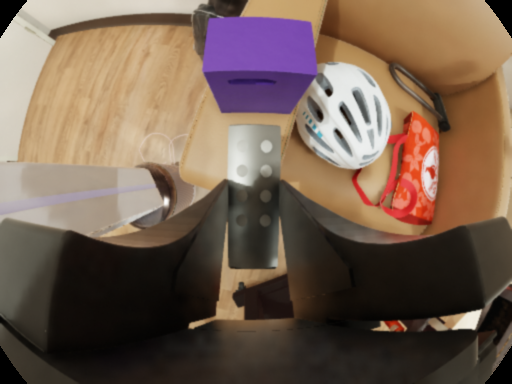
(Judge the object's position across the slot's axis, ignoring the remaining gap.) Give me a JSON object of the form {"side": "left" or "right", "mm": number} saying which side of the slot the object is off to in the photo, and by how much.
{"side": "right", "mm": 2.1}
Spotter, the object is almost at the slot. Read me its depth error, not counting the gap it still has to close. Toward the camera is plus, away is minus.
+4.8 mm
